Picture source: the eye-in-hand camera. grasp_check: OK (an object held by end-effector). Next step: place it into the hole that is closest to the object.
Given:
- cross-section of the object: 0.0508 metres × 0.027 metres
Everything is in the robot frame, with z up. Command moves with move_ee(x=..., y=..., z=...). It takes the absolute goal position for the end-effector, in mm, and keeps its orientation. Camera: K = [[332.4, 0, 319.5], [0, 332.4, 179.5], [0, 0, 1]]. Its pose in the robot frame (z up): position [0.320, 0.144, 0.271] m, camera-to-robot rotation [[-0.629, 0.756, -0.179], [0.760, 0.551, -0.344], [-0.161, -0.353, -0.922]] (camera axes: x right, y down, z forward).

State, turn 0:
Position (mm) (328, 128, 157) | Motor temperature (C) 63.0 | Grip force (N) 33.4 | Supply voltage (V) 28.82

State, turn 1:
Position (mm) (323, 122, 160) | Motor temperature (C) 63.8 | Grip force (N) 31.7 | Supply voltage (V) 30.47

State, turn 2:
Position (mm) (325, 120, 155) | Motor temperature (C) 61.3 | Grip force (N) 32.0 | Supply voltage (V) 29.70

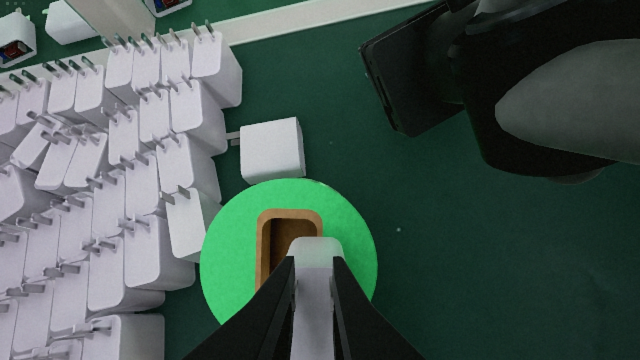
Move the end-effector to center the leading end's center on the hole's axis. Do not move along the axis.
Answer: move_ee(x=329, y=105, z=160)
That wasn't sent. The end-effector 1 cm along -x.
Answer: move_ee(x=315, y=120, z=155)
